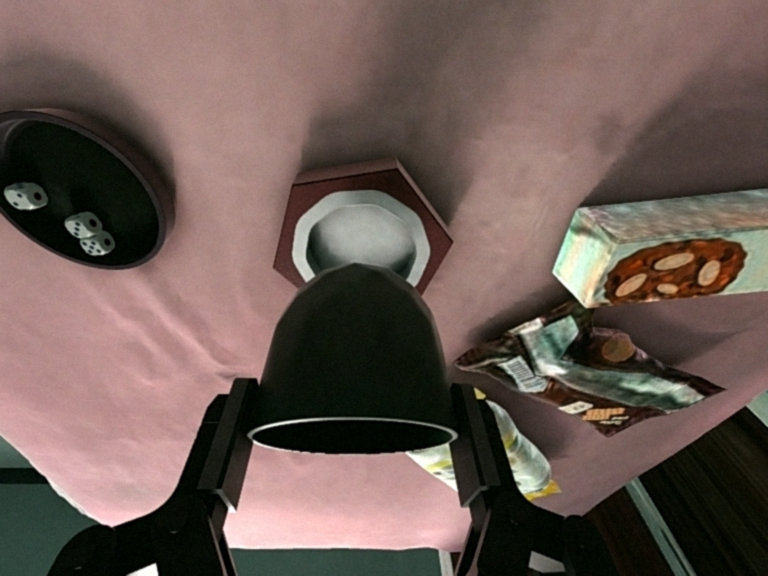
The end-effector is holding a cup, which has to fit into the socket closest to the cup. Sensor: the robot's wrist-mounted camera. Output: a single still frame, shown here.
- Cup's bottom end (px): [360, 290]
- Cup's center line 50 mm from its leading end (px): [356, 392]
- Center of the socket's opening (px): [361, 255]
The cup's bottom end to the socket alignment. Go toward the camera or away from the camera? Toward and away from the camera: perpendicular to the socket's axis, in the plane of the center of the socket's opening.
Toward
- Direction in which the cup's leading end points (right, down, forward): [-0.01, -0.83, 0.56]
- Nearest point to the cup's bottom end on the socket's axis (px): [360, 288]
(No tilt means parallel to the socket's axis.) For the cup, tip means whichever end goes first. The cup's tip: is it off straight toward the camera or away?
Toward, by 19°.
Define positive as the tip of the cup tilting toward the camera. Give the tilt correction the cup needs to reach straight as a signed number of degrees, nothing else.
-19
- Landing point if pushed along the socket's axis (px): [361, 257]
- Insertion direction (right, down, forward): [-0.03, -0.61, 0.79]
